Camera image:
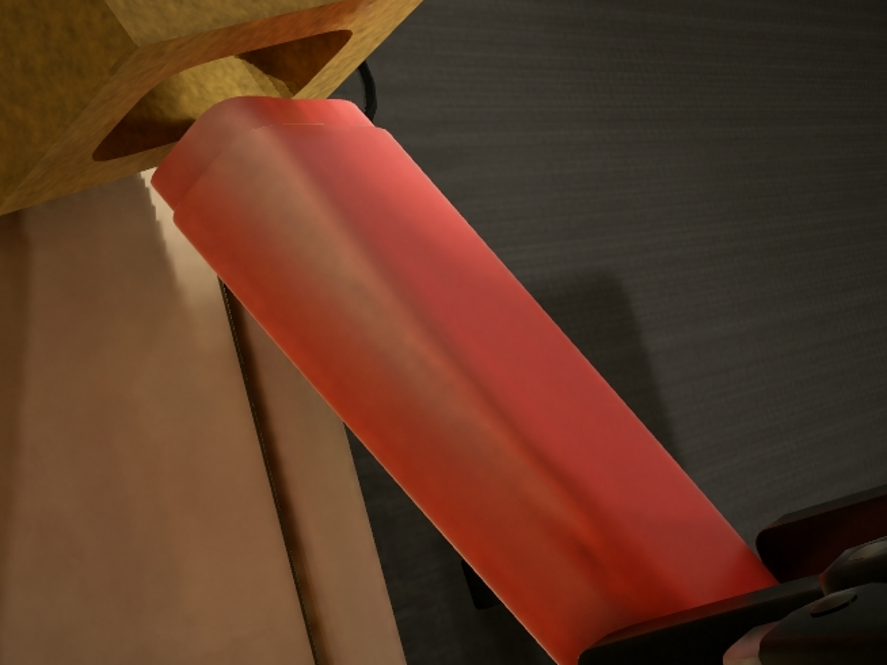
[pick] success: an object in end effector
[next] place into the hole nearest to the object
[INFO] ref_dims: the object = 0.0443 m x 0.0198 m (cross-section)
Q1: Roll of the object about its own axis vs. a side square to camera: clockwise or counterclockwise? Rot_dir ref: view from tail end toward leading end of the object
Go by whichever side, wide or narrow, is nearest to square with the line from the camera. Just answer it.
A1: counterclockwise

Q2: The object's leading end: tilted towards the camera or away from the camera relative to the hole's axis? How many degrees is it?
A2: away, 7 degrees

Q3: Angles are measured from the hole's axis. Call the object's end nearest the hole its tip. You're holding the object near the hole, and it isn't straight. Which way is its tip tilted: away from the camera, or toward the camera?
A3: away

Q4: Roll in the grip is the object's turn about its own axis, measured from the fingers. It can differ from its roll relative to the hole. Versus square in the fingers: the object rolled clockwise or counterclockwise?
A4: clockwise

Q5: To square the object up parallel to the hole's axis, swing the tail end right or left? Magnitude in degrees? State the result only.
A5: left, 5 degrees

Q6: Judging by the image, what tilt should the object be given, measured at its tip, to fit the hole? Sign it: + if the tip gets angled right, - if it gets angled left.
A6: 5°

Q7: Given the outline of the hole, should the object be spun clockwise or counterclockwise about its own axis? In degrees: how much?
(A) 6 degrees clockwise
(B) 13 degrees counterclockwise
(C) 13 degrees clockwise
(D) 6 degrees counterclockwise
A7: B
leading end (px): (257, 142)
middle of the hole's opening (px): (228, 93)
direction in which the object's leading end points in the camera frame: [-0.64, -0.73, 0.24]
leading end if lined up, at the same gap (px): (259, 136)
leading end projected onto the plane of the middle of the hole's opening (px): (227, 99)
